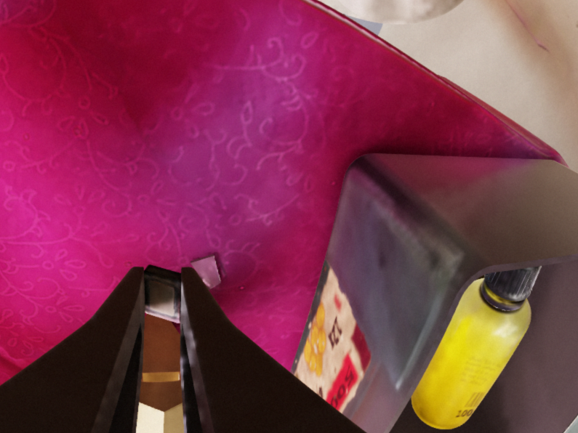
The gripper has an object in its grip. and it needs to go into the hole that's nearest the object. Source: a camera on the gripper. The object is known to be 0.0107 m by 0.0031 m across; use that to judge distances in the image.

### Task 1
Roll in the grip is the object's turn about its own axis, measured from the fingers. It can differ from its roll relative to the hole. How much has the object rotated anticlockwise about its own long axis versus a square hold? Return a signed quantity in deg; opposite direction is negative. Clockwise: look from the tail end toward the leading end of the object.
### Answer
-23.2

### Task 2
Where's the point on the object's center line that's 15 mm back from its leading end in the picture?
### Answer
(164, 274)

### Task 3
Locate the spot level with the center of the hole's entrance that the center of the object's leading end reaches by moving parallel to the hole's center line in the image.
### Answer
(162, 381)

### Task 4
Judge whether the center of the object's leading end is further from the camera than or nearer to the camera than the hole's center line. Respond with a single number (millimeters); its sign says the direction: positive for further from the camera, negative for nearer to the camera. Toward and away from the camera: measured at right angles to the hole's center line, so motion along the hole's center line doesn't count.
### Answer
-2

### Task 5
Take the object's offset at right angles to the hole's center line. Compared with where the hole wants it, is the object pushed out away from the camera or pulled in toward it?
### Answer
Pulled in

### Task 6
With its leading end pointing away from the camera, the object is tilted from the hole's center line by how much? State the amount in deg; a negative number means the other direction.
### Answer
4.2

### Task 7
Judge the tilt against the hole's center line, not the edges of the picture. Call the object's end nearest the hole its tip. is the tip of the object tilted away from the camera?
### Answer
yes

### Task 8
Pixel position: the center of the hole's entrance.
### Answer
(161, 377)

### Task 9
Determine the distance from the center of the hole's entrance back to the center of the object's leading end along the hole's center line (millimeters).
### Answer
29 mm

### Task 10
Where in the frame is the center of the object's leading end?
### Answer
(164, 315)

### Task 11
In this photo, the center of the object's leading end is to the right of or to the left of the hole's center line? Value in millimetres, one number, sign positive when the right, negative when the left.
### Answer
0

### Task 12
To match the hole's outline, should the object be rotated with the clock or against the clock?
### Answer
against

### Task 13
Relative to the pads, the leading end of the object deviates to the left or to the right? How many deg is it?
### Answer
0.0 degrees
